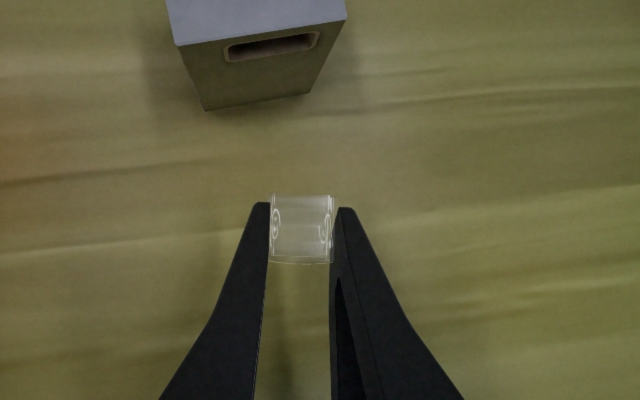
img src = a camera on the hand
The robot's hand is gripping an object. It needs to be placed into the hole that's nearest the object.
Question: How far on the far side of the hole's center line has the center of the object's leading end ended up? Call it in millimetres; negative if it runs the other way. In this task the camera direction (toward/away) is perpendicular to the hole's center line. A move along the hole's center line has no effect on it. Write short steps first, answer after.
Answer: Leading end at (301, 196), hole at (271, 47)
Gap along the axis ≈ 35.8 mm
Pushed straight in, it lands at (270, 48)
Its miss has a component of 1.1 px to the far side
Scale that way ≈ 1.37 px/mm
Offset = 1.1 / 1.37 = 0.8 mm
=> +0.8
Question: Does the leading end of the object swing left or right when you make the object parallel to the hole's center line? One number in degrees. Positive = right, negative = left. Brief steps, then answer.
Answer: Leading end at (301, 196)
10 mm back along its center line: (300, 238)
If it were straight, that would be at (310, 237)
The difference has a component of 9.9 px left
At about 4.24 px/mm, that's 9.9 / 4.24 = 2.3 mm
Its back end leans asin(2.3 / 10) = 13° that way, so its leading end points right
=> -13
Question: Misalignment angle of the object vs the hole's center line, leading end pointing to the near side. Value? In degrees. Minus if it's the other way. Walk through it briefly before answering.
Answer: If it were straight, the object would be seen about 89° from end-on
It's seen about 80° from end-on
Its back end leans 89 - 80 = 9° to the near side, so its leading end points to the far side
=> -9
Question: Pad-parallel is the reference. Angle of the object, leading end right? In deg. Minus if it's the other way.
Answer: -1
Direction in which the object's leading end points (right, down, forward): [0.02, -0.99, 0.17]
